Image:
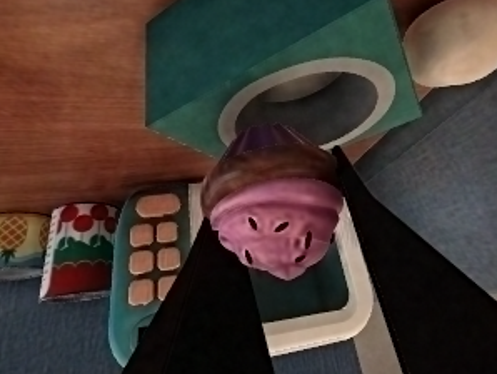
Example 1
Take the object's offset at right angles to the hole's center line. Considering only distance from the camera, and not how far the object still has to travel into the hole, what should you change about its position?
Move it closer to the camera

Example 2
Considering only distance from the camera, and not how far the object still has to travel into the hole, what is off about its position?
It is too far from the camera

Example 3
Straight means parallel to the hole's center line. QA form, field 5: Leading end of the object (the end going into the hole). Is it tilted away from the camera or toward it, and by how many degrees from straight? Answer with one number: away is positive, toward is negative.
11°

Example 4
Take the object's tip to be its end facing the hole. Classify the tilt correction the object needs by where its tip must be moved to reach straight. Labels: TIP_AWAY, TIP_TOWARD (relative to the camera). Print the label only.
TIP_TOWARD

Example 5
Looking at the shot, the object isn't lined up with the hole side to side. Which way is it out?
Left

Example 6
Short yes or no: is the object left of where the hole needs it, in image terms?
Yes
